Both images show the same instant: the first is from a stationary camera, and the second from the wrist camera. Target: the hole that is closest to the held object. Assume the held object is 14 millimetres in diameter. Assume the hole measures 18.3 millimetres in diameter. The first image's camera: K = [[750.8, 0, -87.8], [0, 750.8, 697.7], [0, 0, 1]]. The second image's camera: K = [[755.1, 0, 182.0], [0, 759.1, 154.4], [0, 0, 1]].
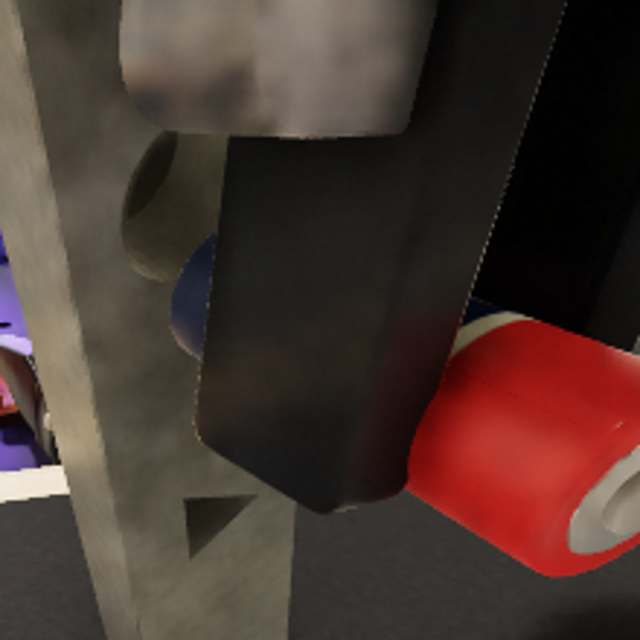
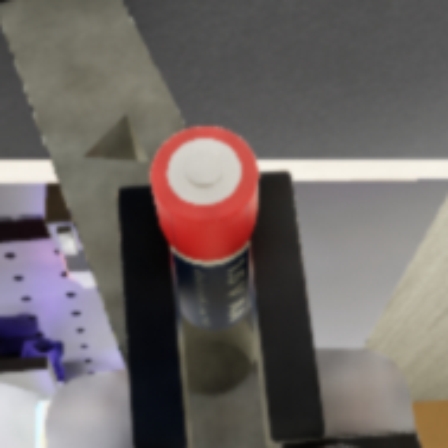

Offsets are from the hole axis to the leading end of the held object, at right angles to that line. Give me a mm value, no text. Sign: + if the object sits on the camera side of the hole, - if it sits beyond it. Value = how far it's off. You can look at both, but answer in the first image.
-1.0
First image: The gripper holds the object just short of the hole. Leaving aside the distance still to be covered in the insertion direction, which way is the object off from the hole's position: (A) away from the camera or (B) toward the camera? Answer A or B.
A
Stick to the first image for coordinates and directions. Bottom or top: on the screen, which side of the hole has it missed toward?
bottom
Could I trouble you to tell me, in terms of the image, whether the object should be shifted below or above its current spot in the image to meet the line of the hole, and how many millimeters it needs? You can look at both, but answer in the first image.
Above, 5.6 mm
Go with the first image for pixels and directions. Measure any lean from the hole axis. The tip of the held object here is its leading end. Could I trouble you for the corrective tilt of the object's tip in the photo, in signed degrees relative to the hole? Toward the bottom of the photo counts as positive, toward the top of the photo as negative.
-5°
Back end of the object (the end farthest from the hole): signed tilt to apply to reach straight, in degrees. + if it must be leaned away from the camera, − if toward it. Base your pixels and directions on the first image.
4°
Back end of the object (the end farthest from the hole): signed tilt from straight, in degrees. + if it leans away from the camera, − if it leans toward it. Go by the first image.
-4°
